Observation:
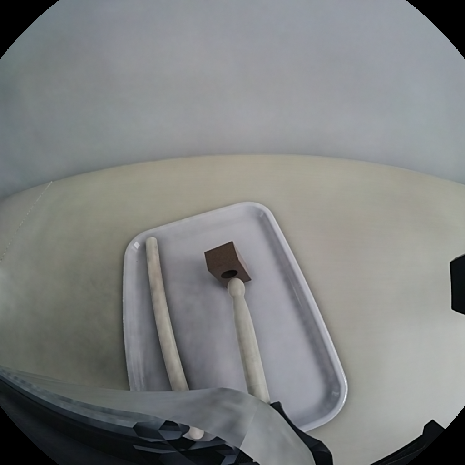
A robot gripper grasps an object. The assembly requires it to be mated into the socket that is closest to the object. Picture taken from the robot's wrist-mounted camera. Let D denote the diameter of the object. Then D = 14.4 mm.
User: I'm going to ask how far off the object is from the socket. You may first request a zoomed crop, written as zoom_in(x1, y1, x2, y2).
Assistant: zoom_in(190, 240, 290, 340)
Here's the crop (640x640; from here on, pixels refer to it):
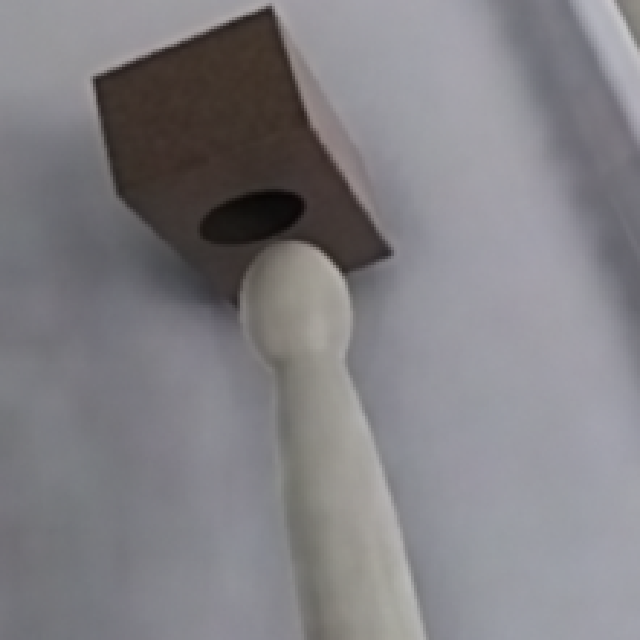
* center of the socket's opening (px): (252, 218)
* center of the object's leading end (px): (282, 245)
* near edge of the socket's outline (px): (245, 194)
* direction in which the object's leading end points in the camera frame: [-0.17, -0.76, 0.62]
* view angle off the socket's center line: 64 degrees
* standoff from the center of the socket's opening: 6.6 mm
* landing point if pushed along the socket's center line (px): (270, 203)

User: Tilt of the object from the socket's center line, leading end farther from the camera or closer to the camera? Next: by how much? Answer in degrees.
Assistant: 1 degree farther

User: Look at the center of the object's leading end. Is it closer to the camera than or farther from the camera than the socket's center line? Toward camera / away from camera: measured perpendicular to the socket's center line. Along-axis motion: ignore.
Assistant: closer
